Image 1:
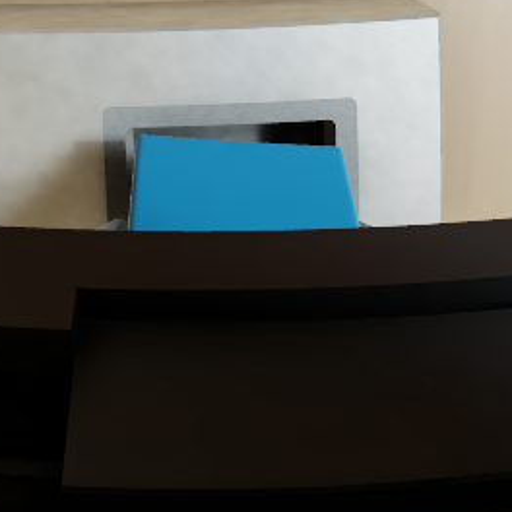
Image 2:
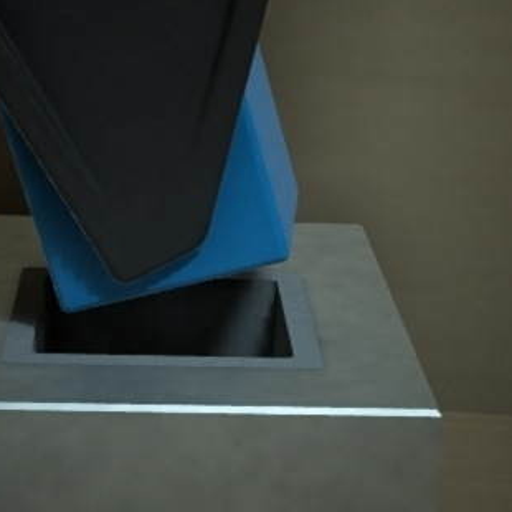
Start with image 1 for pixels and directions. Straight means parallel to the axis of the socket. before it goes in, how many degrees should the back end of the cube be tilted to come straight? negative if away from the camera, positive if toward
+17°
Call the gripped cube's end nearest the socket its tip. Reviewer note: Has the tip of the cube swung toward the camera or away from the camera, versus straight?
The tip has swung 17° toward the camera.
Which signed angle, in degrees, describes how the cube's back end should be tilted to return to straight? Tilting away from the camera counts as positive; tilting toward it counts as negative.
-17°
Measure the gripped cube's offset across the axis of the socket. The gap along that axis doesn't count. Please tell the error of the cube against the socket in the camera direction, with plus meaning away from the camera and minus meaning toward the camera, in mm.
-3 mm
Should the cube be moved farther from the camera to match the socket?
Yes
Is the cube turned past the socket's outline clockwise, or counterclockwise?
clockwise
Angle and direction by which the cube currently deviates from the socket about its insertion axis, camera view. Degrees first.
7° clockwise
